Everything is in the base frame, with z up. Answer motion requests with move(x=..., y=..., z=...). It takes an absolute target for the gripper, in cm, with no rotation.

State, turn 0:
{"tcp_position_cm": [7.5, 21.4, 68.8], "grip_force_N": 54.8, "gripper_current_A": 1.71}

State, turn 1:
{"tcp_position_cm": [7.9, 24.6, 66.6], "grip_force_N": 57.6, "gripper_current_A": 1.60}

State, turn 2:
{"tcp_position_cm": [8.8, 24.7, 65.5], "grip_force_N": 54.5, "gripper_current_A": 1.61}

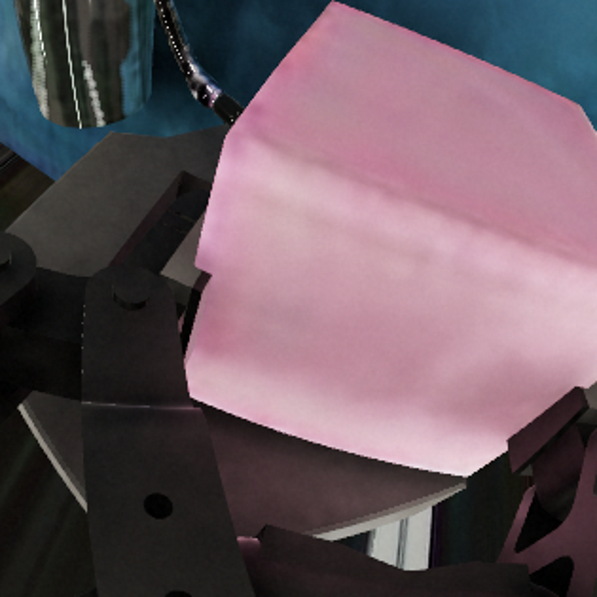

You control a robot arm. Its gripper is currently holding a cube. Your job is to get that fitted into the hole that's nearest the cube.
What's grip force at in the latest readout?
54.5 N
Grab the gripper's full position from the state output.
[8.8, 24.7, 65.5]
